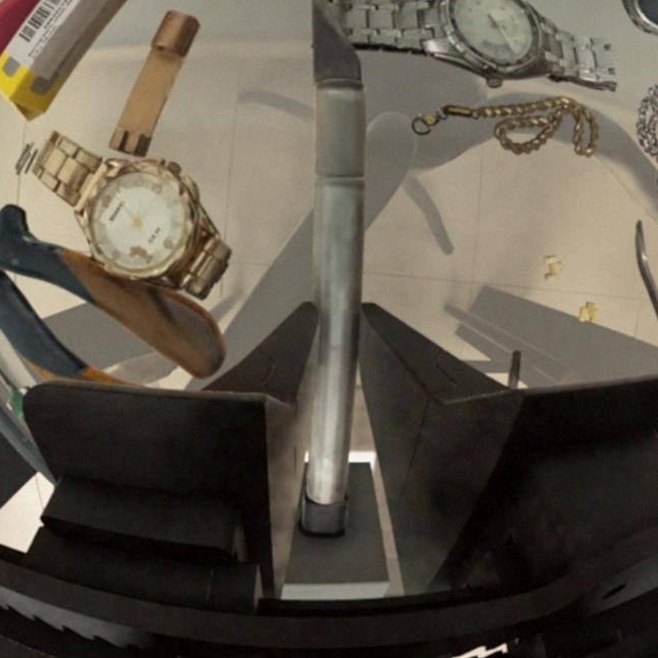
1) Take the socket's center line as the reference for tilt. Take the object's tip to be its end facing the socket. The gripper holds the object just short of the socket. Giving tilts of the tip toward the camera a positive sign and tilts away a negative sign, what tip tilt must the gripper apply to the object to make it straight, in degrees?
-10°
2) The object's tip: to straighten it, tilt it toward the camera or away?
Away, by 10°.
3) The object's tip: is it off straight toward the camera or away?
Toward, by 10°.
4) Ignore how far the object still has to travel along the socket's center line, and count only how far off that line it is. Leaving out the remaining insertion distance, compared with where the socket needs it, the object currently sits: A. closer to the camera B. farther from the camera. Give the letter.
A
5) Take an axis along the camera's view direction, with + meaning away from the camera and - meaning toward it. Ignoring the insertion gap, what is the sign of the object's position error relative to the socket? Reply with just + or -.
-
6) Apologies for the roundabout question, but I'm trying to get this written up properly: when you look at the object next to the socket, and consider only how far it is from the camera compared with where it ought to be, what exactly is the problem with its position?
It's too close to the camera
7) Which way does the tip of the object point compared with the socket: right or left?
Right
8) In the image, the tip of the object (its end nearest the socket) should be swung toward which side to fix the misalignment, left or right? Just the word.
left
